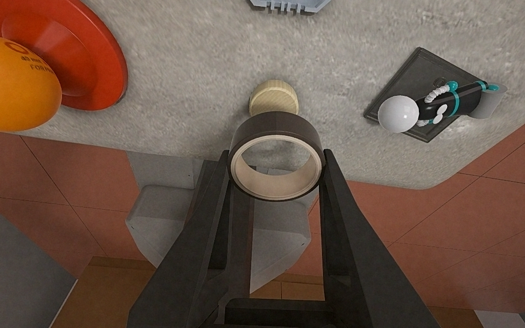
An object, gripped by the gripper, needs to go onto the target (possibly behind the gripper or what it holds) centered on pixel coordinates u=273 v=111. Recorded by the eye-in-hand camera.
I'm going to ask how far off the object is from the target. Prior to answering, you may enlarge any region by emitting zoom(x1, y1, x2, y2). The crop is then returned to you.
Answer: zoom(210, 50, 350, 190)
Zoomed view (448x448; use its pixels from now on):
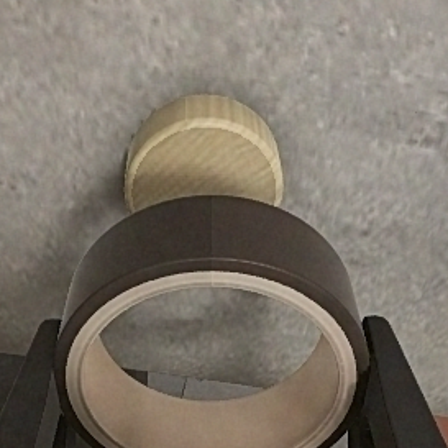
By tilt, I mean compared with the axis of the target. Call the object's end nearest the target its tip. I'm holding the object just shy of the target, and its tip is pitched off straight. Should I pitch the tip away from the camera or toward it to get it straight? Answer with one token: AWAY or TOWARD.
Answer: TOWARD
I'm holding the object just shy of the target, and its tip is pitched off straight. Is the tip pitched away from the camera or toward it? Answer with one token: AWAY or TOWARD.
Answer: AWAY
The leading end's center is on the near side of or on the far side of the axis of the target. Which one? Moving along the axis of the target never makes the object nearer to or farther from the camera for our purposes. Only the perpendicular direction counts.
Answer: far side
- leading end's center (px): (209, 320)
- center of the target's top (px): (203, 195)
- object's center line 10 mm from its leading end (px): (209, 359)
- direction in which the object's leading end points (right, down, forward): [0.04, -0.68, 0.73]
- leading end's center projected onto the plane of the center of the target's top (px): (205, 214)
